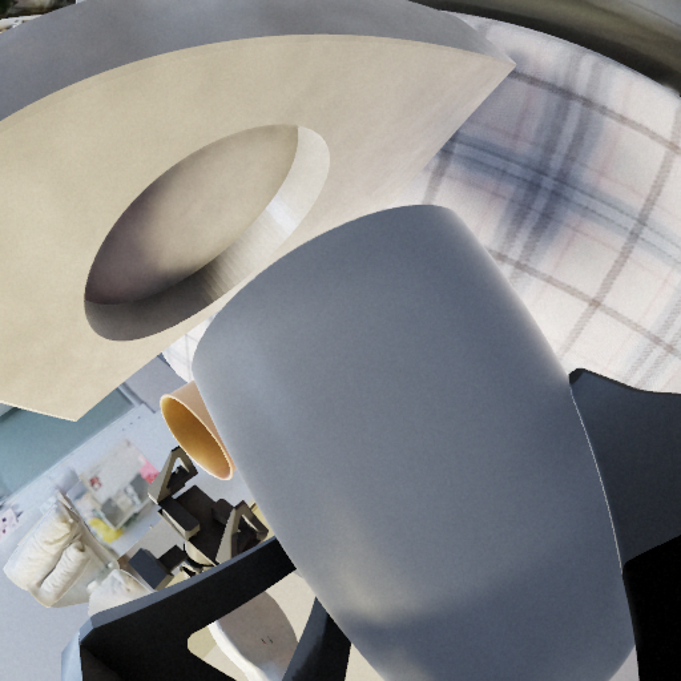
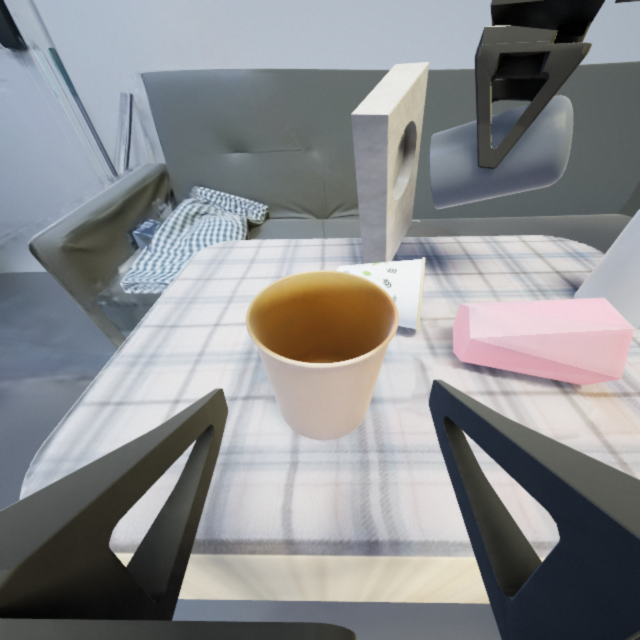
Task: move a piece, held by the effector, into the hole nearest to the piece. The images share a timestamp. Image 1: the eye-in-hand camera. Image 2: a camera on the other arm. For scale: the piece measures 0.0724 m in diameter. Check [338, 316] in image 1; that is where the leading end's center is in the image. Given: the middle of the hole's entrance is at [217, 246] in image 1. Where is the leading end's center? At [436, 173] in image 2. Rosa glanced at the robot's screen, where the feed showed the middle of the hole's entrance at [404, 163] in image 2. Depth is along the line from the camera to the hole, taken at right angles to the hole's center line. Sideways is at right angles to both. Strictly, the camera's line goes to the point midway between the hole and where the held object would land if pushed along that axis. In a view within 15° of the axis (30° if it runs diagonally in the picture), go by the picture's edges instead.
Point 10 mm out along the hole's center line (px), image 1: [240, 275]
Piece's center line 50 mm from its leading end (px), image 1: [448, 500]
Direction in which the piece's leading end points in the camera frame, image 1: [-0.49, -0.83, 0.26]
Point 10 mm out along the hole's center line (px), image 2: [414, 163]
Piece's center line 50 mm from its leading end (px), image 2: [491, 159]
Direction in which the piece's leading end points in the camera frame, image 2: [-0.84, -0.02, 0.54]
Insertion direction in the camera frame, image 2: [-0.86, -0.32, 0.40]
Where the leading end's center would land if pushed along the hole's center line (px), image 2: [405, 170]
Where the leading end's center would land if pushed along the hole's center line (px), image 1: [254, 218]
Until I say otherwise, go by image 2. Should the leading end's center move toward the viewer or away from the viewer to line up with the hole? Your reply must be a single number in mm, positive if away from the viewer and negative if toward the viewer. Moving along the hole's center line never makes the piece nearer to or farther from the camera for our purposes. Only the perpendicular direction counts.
-9.4
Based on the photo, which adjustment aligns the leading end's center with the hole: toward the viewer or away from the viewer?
Toward
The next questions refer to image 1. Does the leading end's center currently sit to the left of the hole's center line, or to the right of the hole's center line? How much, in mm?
Right, 11.7 mm
